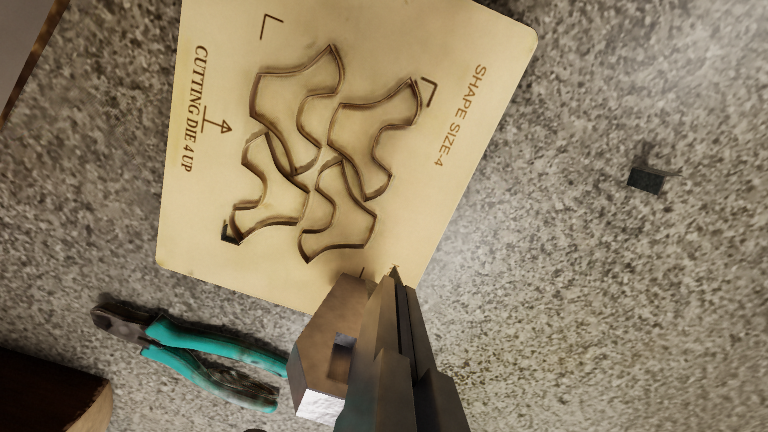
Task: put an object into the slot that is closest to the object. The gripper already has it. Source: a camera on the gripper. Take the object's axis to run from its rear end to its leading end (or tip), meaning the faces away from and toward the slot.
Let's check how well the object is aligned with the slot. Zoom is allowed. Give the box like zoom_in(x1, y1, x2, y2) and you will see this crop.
zoom_in(280, 220, 490, 430)
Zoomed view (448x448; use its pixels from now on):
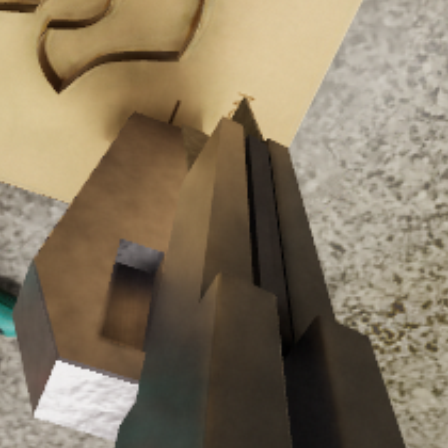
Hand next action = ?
Tilt the object's rear end 5 degrees left and 12 degrees closer to the camera, pivoting on its leading end. Twist it 5 degrees clockwise, as seen from its rear end. Shift the object 2.6 mm left. Then slide it straight in.
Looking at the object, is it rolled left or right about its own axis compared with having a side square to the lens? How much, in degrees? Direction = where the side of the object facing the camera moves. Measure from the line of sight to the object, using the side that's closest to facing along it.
19 degrees right
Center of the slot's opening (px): (133, 290)
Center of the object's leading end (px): (206, 164)
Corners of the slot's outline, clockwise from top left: (120, 238), (165, 252), (149, 353), (95, 337)
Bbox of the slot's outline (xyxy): [95, 238, 165, 353]
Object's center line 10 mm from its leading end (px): (231, 121)
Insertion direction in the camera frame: [-0.37, 0.86, 0.34]
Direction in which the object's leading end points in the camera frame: [-0.49, 0.86, 0.15]
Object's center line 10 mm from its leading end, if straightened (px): (225, 123)
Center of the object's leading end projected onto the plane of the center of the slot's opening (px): (144, 297)
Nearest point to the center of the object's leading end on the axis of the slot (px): (194, 157)
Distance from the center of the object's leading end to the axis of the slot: 2.6 mm
